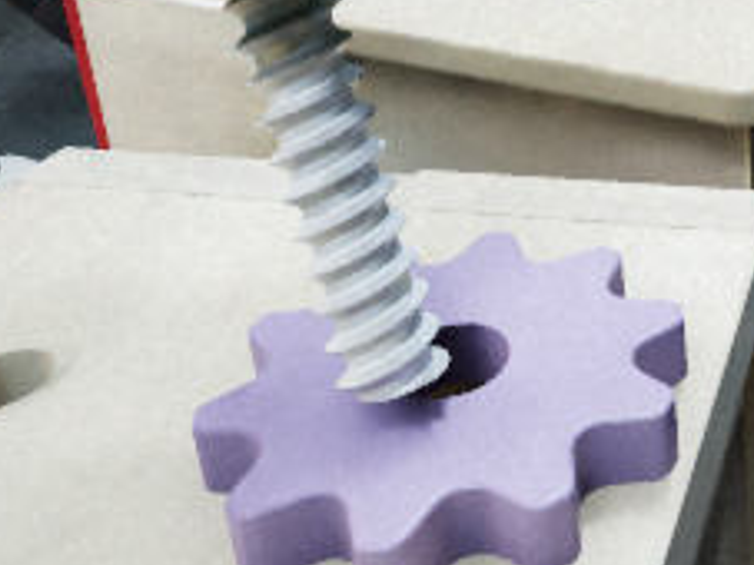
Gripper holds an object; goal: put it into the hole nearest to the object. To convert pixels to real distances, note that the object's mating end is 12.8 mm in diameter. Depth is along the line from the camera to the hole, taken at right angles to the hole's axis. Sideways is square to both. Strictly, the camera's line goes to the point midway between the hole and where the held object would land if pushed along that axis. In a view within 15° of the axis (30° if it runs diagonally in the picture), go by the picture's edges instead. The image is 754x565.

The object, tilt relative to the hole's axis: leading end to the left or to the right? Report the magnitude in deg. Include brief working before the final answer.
Leading end at (400, 378)
30 mm back along its center line: (319, 108)
If it were straight, that would be at (359, 124)
The difference has a component of 41.1 px to the left
At about 10.69 px/mm, that's 41.1 / 10.69 = 3.8 mm
Its top leans asin(3.8 / 30) = 7° that way, so its leading end points to the right
Answer: 7° right

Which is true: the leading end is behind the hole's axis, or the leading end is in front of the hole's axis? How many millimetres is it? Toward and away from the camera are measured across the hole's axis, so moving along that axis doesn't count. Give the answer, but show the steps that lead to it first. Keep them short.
Leading end at (400, 378), hole at (450, 358)
Gap along the axis ≈ 3.7 mm
Pushed straight in, it lands at (405, 407)
Its miss has a component of 36.7 px toward the viewer
Scale that way ≈ 5.65 px/mm
Offset = 36.7 / 5.65 = 6.5 mm
Answer: 6.5 mm in front

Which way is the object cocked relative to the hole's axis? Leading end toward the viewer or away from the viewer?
toward

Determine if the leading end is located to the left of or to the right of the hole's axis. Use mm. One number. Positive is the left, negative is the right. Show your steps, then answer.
Leading end at (400, 378), hole at (450, 358)
Gap along the axis ≈ 3.7 mm
Pushed straight in, it lands at (405, 407)
Its miss has a component of 51.9 px to the left
Scale that way ≈ 9.65 px/mm
Offset = 51.9 / 9.65 = 5.4 mm
Answer: 5.4

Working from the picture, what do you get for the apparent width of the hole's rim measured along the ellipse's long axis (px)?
122

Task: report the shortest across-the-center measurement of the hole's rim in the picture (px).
70

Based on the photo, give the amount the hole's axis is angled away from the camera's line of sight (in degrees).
54

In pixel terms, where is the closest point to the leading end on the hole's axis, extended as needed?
(446, 331)
